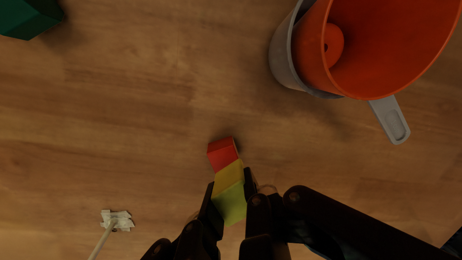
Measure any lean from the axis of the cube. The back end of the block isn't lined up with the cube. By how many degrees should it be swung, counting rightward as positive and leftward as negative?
+5°
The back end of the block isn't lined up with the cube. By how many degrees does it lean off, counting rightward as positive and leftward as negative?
-5°
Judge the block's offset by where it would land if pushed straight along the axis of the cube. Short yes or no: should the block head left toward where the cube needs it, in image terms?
Yes
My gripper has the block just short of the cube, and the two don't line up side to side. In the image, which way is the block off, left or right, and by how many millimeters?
Right, 8 mm
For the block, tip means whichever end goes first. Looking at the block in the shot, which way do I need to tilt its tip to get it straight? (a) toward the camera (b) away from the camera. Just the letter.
a
